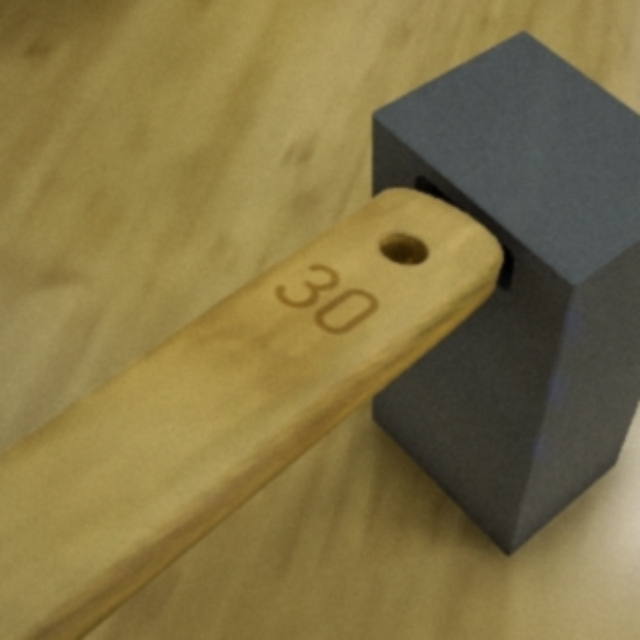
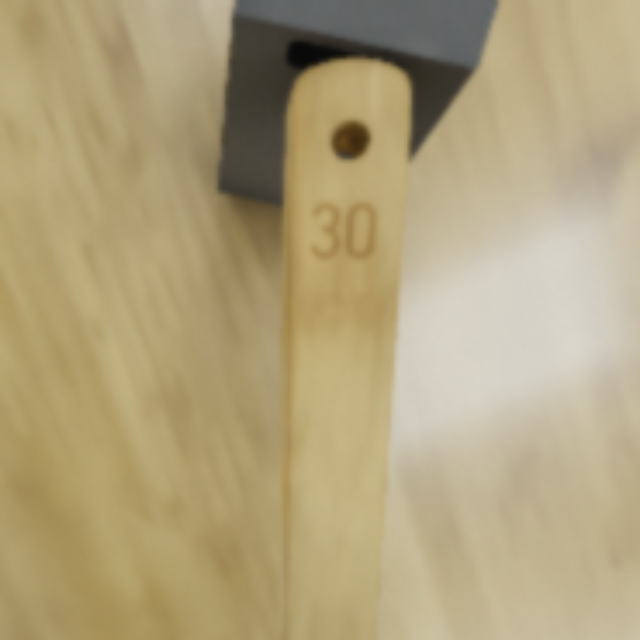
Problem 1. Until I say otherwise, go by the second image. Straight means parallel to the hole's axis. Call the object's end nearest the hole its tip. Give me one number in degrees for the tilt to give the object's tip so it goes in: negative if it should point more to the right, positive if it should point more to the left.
-13°
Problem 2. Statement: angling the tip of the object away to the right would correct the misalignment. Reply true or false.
true
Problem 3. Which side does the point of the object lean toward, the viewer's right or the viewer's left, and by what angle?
The viewer's left, 13°
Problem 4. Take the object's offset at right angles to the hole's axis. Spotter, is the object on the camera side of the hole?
Yes
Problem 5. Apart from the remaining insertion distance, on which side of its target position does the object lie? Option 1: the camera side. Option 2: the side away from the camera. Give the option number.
1
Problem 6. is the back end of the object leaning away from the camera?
no
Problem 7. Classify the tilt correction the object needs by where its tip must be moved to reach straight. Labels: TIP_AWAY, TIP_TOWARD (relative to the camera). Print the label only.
TIP_TOWARD
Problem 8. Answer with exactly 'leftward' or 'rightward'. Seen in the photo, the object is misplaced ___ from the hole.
rightward
